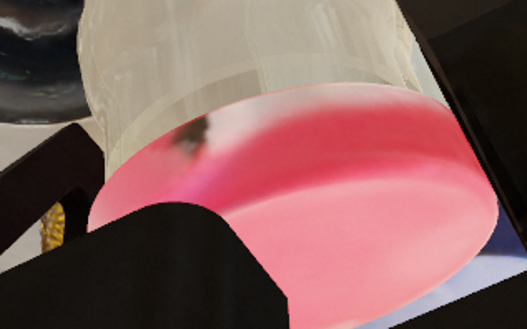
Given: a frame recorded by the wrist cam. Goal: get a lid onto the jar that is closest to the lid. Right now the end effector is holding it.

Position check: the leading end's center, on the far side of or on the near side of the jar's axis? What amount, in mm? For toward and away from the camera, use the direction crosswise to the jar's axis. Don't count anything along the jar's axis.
0.0 mm
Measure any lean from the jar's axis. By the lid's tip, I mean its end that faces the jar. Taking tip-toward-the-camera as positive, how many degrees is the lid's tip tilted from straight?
5 degrees
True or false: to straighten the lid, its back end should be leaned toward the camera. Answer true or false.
true
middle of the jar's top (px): (278, 172)
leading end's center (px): (285, 197)
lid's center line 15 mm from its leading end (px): (302, 271)
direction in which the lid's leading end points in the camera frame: [-0.25, -0.71, 0.65]
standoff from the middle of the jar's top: 6.1 mm
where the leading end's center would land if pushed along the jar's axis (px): (279, 172)
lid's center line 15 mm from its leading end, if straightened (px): (300, 268)
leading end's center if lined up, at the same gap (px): (283, 198)
